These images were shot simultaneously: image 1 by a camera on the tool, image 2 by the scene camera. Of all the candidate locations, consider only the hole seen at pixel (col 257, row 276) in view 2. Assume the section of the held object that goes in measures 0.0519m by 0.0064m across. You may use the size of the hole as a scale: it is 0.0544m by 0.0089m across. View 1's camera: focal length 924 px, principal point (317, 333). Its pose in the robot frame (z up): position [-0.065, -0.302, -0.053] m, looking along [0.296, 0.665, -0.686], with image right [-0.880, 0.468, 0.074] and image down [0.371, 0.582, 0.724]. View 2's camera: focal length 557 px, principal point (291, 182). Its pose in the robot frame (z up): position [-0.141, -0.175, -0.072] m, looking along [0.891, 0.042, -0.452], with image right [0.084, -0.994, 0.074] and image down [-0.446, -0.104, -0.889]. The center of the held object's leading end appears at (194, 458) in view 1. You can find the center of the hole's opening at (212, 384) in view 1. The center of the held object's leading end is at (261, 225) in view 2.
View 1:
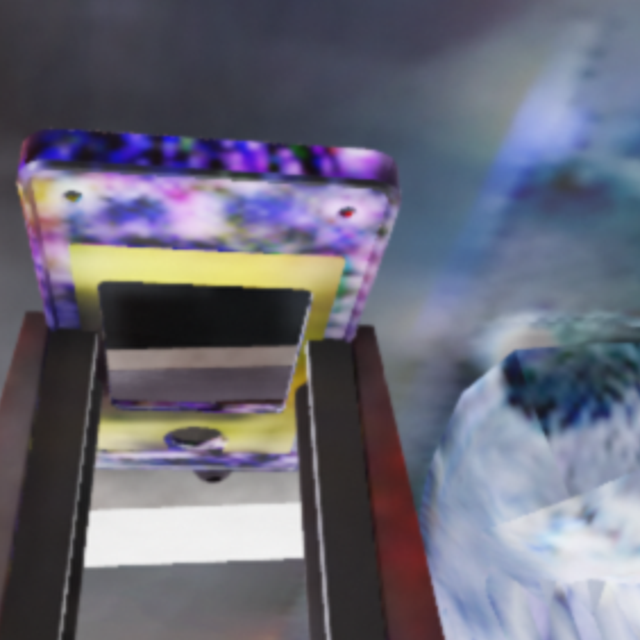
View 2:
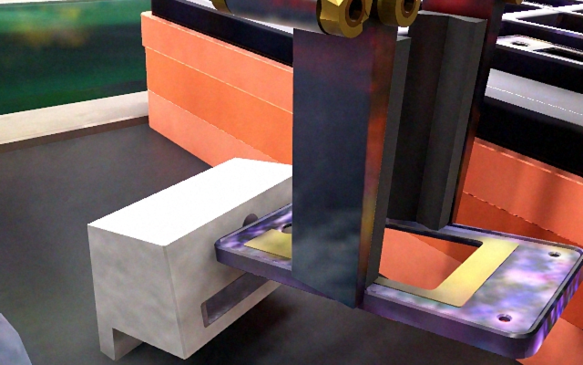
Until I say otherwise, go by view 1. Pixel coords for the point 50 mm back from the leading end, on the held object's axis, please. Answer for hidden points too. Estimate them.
(201, 351)
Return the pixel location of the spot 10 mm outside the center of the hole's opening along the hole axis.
(211, 364)
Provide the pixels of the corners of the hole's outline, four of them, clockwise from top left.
(99, 371), (323, 366), (325, 398), (97, 404)
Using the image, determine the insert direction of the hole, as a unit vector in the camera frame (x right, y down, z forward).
[-0.06, 0.52, 0.85]
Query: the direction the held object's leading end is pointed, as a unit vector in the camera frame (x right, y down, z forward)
[-0.14, 0.50, 0.85]
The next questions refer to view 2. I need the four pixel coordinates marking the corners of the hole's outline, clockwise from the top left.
(205, 302), (297, 236), (299, 256), (209, 324)
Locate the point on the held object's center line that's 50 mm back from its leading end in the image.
(379, 253)
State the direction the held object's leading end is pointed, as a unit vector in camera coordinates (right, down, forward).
[-0.76, -0.13, 0.64]
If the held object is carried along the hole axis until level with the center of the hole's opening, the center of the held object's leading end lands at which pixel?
(257, 224)
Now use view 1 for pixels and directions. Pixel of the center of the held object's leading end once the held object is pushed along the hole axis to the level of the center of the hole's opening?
(195, 461)
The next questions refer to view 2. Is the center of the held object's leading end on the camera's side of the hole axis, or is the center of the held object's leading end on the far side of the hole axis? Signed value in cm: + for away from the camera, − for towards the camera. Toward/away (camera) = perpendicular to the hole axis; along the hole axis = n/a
-0.77
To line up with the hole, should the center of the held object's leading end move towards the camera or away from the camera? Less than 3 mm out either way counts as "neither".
Away
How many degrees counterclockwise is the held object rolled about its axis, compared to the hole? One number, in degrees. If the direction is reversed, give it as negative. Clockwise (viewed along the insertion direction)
-1
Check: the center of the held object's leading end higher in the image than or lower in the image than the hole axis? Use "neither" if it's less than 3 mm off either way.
Higher
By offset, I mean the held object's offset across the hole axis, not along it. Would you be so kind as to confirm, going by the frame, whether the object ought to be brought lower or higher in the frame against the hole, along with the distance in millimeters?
Lower, 18.8 mm
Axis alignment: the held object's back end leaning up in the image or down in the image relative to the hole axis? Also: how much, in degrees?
Down, 1°
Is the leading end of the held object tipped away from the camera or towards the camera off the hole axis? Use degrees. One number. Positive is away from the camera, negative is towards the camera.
4
